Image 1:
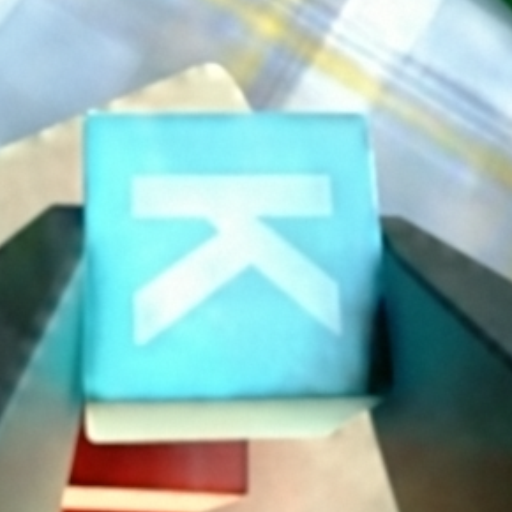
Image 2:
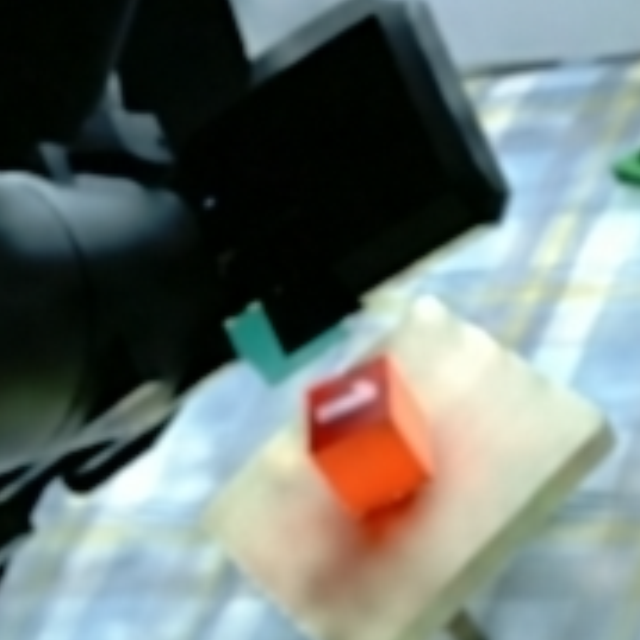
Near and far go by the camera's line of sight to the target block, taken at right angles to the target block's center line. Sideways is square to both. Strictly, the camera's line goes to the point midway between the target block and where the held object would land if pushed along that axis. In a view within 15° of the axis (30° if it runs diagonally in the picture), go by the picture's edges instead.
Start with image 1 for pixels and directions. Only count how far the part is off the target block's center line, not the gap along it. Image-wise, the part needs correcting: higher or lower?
Lower

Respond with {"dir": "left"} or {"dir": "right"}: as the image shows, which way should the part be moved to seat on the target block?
{"dir": "left"}

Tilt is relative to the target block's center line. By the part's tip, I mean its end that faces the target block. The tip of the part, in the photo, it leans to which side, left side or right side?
right

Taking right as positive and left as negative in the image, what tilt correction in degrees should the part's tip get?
-9°

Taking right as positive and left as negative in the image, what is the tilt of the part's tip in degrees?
9°

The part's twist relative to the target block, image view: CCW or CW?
CCW

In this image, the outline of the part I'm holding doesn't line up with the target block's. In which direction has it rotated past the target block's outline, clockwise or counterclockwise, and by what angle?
Counterclockwise, 3°.
